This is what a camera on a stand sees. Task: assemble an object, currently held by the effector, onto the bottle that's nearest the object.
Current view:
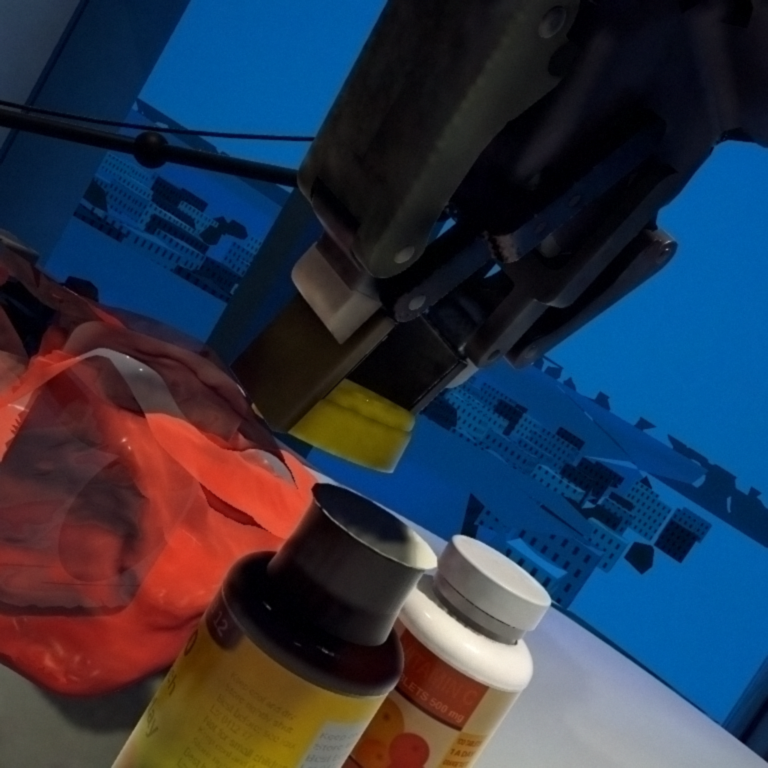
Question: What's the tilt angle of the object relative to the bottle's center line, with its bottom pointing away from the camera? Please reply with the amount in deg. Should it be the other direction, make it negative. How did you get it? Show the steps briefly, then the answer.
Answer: Bottom at (322, 438)
10 mm back along its center line: (339, 402)
If it were straight, that would be at (342, 405)
The difference has a component of 0.5 px away from the camera
At about 0.65 px/mm, that's 0.5 / 0.65 = 0.8 mm
Its upper end leans asin(0.8 / 10) = 5° that way, so its bottom points towards the camera
Answer: -5
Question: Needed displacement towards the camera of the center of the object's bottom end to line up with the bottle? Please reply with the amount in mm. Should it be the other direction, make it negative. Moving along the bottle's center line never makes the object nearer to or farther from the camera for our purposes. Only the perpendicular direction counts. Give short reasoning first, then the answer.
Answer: Bottom at (322, 438), bottle at (375, 523)
Gap along the axis ≈ 9.4 mm
Pushed straight on, it lands at (304, 469)
Its miss has a component of 9.1 px away from the camera
Scale that way ≈ 1.02 px/mm
Offset = 9.1 / 1.02 = 8.9 mm
Answer: +8.9
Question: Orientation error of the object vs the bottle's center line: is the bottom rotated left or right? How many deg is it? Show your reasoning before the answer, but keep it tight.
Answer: Bottom at (322, 438)
10 mm back along its center line: (339, 402)
If it were straight, that would be at (342, 405)
The difference has a component of 4.6 px left
At about 3.93 px/mm, that's 4.6 / 3.93 = 1.2 mm
Its upper end leans asin(1.2 / 10) = 7° that way, so its bottom points right
Answer: 7° right
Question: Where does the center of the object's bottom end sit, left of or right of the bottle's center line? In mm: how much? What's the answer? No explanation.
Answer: 22.2 mm left
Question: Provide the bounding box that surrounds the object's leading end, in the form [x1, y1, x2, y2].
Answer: [251, 405, 393, 472]
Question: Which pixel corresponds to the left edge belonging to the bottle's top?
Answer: (312, 485)
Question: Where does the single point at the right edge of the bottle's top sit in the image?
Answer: (438, 562)
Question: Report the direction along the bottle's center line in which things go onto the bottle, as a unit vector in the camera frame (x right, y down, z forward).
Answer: [-0.52, 0.85, 0.11]
